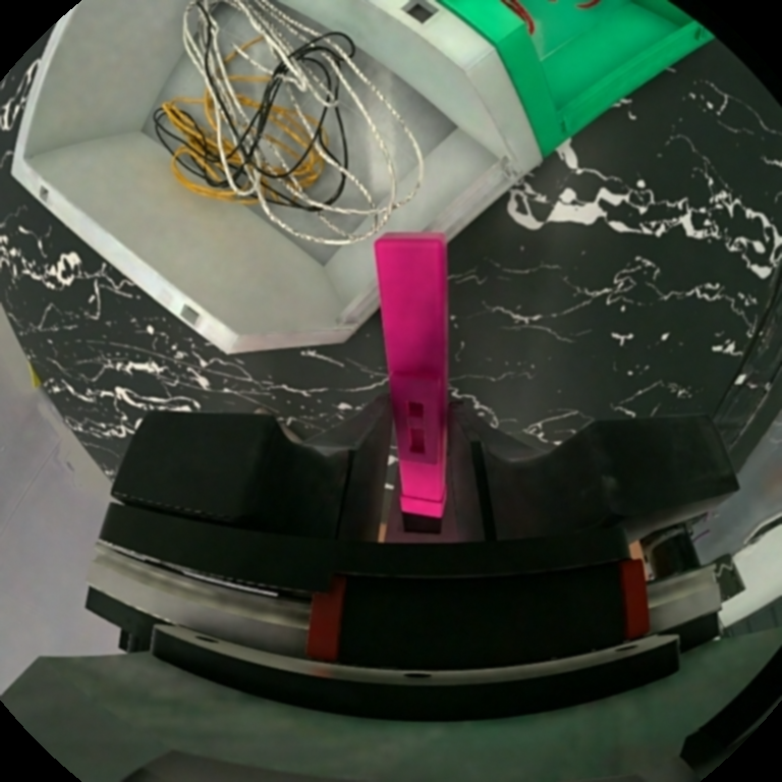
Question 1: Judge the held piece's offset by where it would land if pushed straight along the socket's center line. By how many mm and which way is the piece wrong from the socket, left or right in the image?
2.8 mm right

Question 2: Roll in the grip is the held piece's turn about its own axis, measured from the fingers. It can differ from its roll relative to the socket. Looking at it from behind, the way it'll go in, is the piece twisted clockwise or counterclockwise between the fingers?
clockwise

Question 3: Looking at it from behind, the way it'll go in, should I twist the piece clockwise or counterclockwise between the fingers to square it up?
counterclockwise

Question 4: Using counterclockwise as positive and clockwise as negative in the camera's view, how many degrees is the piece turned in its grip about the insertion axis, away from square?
-12°

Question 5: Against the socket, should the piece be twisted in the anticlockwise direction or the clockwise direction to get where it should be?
anticlockwise

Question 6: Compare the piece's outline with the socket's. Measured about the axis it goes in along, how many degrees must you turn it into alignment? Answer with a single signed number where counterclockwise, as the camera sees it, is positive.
+7 degrees
